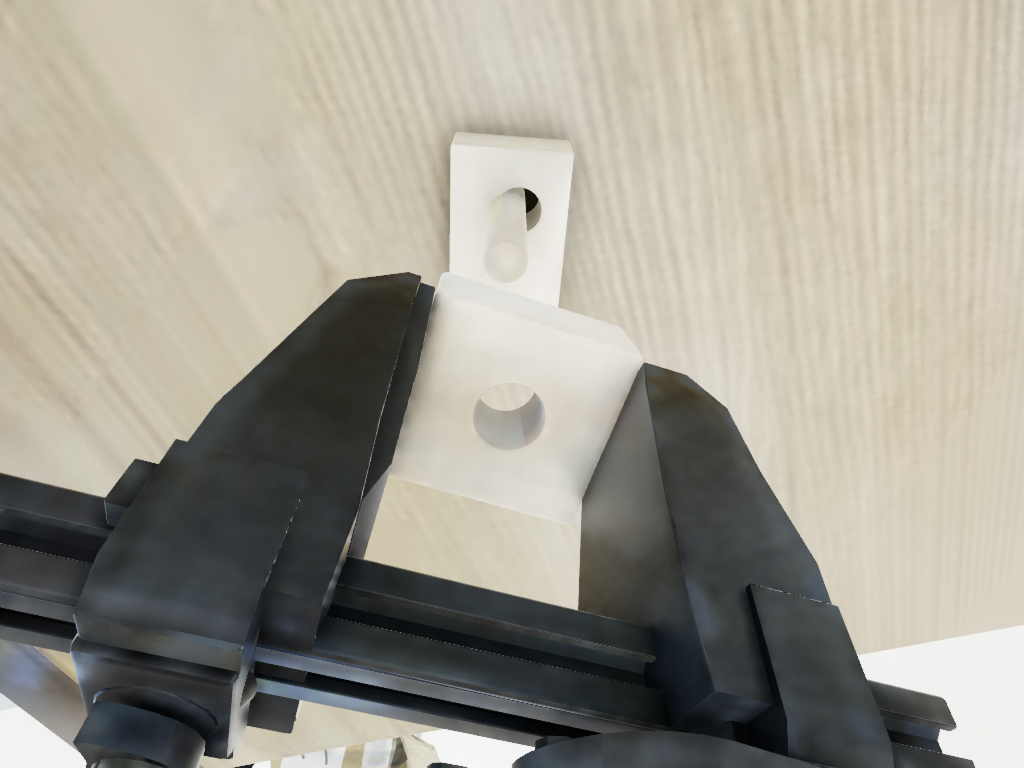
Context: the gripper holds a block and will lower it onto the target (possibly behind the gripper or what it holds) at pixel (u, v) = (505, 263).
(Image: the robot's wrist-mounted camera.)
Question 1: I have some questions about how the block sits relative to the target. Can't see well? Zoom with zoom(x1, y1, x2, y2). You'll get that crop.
zoom(340, 140, 750, 550)
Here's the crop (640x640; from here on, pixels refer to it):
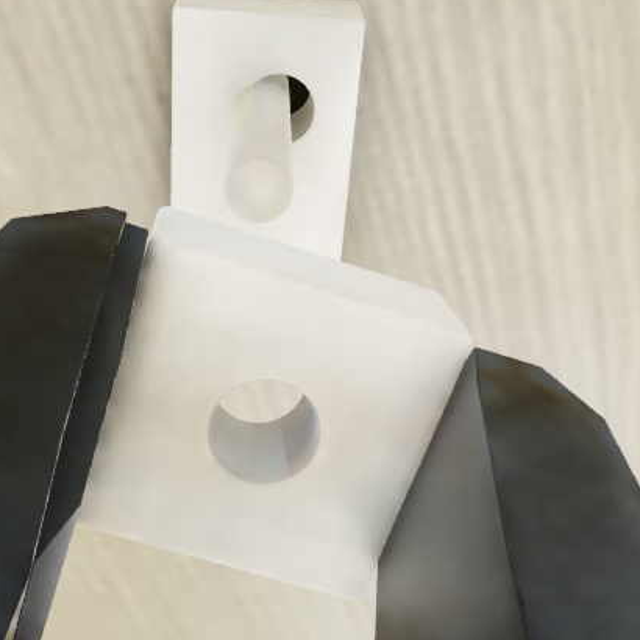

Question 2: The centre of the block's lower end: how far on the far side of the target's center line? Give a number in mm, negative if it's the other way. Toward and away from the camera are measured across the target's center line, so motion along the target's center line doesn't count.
7.1

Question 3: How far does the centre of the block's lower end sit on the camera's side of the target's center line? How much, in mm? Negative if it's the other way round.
-7.1

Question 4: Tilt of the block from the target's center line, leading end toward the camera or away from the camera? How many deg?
Away, 12°

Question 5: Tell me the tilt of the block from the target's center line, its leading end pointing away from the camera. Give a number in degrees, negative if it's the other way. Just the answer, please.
12

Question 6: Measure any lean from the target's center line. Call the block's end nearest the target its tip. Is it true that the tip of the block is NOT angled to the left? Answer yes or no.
no

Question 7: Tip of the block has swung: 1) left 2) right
1
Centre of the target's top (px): (258, 192)
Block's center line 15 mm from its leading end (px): (265, 434)
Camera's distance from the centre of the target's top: 13.3 cm
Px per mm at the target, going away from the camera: 7.2
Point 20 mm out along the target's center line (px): (255, 258)
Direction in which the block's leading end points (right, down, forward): [-0.05, -0.35, 0.94]
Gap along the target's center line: 34.0 mm
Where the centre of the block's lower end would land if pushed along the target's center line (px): (262, 242)
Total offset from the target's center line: 7.1 mm
